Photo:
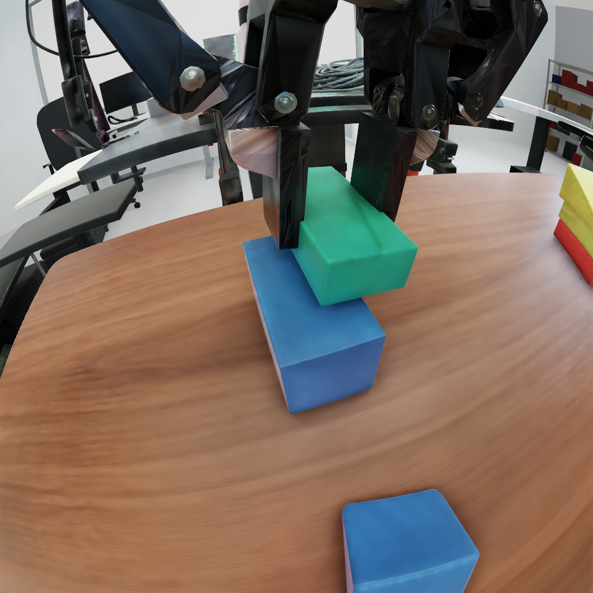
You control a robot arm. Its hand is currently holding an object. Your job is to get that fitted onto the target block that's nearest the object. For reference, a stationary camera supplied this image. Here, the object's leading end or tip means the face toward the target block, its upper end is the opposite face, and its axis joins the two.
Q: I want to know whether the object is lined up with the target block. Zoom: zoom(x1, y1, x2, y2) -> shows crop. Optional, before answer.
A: zoom(160, 150, 510, 500)
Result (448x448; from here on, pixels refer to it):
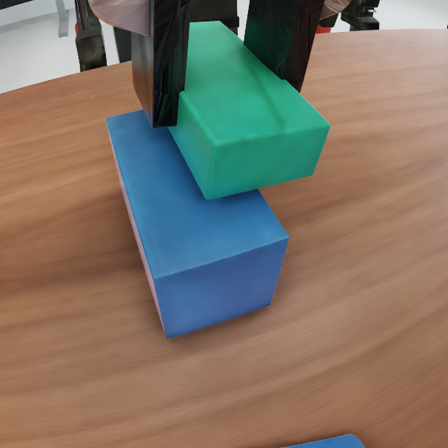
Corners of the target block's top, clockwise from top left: (104, 117), (196, 96), (292, 237), (151, 281)
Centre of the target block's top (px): (179, 164)
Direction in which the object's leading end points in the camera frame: [-0.03, 0.70, 0.71]

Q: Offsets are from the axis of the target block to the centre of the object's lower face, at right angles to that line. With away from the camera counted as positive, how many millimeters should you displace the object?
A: -16.5 mm

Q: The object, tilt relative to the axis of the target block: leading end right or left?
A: Left

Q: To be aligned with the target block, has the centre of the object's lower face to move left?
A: Yes

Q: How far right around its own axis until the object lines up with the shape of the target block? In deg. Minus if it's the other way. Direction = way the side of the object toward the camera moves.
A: -1.3

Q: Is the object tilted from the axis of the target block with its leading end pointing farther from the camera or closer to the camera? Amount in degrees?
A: Farther, 1.8 degrees

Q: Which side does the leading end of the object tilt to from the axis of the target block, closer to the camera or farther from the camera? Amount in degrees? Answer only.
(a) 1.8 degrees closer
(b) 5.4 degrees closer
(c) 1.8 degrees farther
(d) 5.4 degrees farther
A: c
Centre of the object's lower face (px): (212, 112)

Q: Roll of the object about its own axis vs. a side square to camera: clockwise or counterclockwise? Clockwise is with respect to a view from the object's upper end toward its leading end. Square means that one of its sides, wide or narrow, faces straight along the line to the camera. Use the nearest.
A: Counterclockwise
